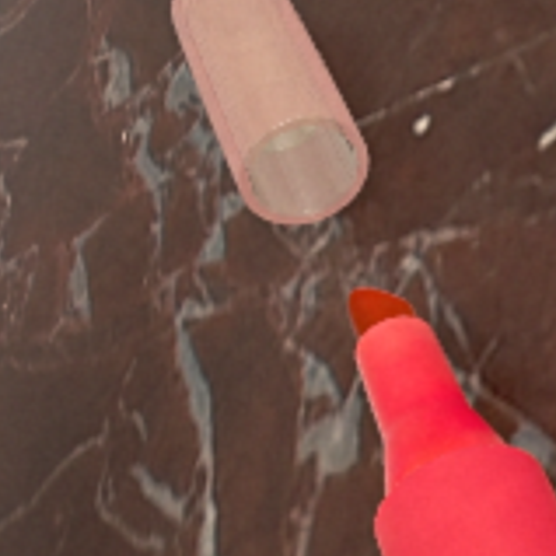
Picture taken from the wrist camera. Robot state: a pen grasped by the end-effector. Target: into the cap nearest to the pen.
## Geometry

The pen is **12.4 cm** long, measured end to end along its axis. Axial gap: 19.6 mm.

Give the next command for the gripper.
It's lined up and straight, so slide it straight in.
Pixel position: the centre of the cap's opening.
(305, 173)
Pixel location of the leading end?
(373, 296)
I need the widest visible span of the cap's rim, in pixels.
106
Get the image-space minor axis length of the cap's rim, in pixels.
82
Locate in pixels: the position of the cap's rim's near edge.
(287, 134)
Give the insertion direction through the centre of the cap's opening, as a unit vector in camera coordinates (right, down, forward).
[-0.37, -0.68, 0.63]
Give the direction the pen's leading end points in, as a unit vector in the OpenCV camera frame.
[-0.34, -0.67, 0.66]
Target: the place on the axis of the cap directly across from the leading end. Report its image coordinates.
(359, 294)
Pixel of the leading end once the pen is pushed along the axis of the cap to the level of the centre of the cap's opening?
(318, 176)
